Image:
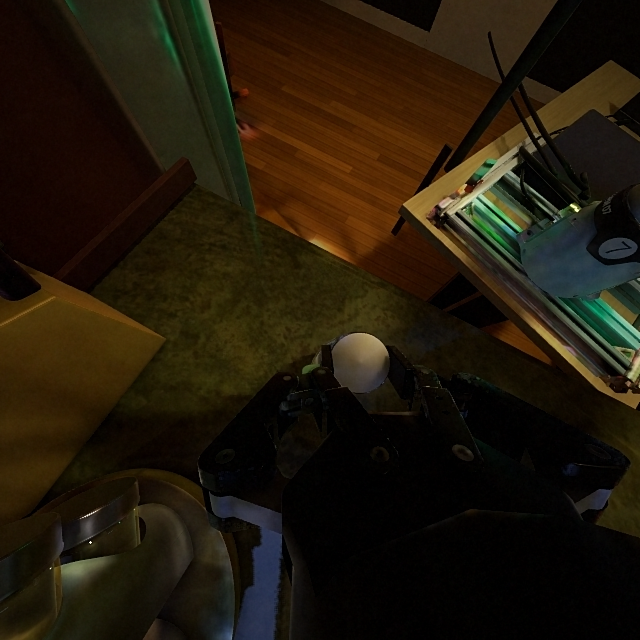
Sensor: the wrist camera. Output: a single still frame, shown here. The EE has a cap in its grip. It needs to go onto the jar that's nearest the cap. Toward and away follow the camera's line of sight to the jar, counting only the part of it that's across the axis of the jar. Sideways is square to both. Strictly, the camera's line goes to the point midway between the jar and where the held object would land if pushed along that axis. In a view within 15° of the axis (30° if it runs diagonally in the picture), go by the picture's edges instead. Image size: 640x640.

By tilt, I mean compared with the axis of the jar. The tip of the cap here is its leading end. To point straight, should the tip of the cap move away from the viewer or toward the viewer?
toward
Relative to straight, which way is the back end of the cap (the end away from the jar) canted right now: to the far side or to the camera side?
Camera side
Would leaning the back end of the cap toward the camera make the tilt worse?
Yes
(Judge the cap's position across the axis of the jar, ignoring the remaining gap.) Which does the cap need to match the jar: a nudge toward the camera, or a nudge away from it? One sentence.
It needs a nudge toward the camera.
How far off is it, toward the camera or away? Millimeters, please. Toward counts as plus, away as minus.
-7.5 mm
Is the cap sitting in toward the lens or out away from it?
out
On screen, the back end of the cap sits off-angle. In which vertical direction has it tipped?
Down
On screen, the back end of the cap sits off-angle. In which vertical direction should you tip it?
Up
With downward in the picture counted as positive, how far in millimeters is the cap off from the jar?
+4.7 mm
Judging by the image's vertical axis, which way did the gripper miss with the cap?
Down
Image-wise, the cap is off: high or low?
Low
